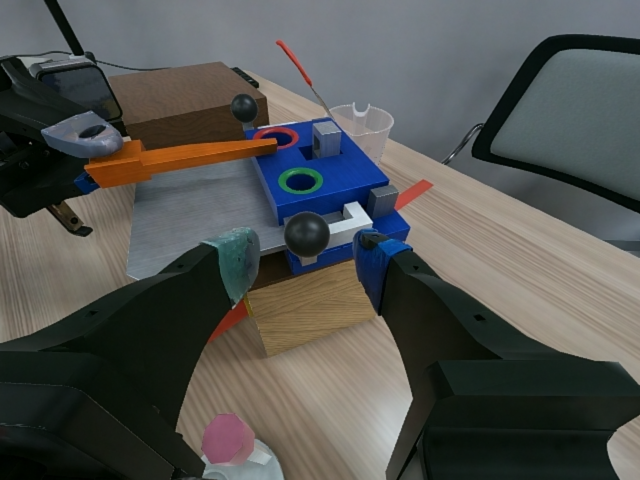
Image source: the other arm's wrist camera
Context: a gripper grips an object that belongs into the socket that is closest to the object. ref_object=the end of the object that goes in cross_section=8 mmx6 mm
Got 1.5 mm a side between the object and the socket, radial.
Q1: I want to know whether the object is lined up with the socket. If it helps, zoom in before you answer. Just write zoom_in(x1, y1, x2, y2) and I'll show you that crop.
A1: zoom_in(230, 70, 350, 190)
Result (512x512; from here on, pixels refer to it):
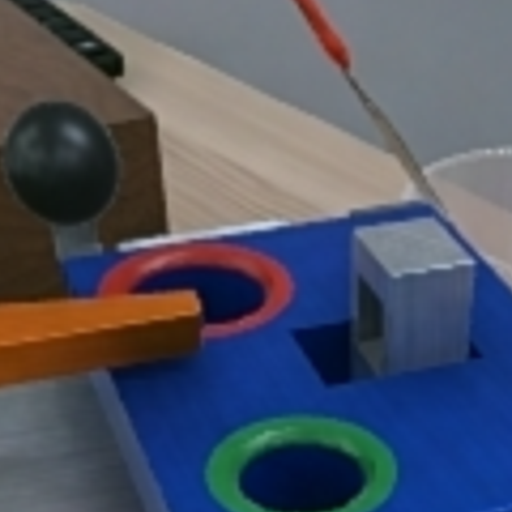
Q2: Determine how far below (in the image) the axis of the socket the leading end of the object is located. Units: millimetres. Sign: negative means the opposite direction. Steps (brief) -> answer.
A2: Leading end at (199, 321), socket at (370, 324)
Gap along the axis ≈ 26.5 mm
Pushed straight in, it lands at (359, 294)
Its miss has a component of 31.9 px up in the image
Scale that way ≈ 6.65 px/mm
Offset = 31.9 / 6.65 = 4.8 mm
=> -4.8
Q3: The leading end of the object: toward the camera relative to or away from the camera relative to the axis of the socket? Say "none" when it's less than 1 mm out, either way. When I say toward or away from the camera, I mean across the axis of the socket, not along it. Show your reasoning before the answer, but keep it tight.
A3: Leading end at (199, 321), socket at (370, 324)
Gap along the axis ≈ 26.5 mm
Pushed straight in, it lands at (359, 294)
Its miss has a component of 6.1 px away from the camera
Scale that way ≈ 2.0 px/mm
Offset = 6.1 / 2.0 = 3.0 mm
=> Away
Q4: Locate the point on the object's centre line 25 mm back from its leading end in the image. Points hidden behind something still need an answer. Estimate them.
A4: (36, 348)
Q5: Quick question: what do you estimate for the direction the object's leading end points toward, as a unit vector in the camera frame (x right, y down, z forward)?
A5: [0.92, -0.26, 0.28]
